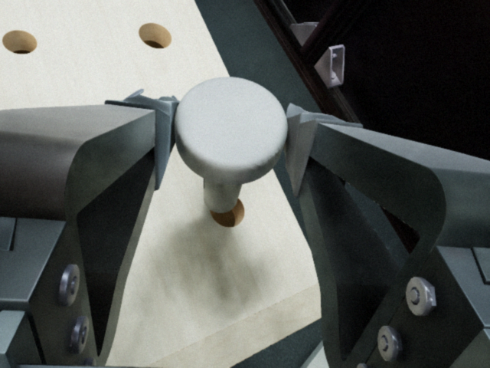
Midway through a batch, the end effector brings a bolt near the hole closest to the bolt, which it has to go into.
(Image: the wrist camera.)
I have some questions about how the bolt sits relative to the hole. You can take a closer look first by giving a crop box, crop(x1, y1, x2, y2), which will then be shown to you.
crop(140, 60, 310, 230)
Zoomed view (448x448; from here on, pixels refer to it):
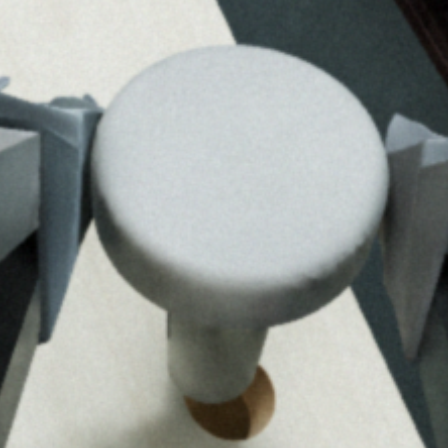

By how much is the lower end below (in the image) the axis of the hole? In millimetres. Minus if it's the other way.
-4.0

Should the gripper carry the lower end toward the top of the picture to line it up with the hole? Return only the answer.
no

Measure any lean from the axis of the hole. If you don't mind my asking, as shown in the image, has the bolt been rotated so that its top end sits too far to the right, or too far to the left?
Its top end sits 14° too far to the left.

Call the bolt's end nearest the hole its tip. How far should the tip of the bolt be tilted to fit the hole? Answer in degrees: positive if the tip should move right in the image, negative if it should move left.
-14°

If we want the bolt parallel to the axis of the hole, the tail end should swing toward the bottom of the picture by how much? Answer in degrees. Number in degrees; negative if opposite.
2

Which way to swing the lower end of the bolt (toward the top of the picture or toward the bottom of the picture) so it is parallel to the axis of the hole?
up

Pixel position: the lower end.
(211, 362)

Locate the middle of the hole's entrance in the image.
(230, 394)

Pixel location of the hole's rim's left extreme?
(183, 387)

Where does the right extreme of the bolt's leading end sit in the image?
(256, 364)

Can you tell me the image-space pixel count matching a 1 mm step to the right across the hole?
5.9

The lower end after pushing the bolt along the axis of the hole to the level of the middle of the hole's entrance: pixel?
(207, 367)

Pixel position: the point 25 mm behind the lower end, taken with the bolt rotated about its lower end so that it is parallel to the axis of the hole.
(267, 296)

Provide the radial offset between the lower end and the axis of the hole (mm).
5.7
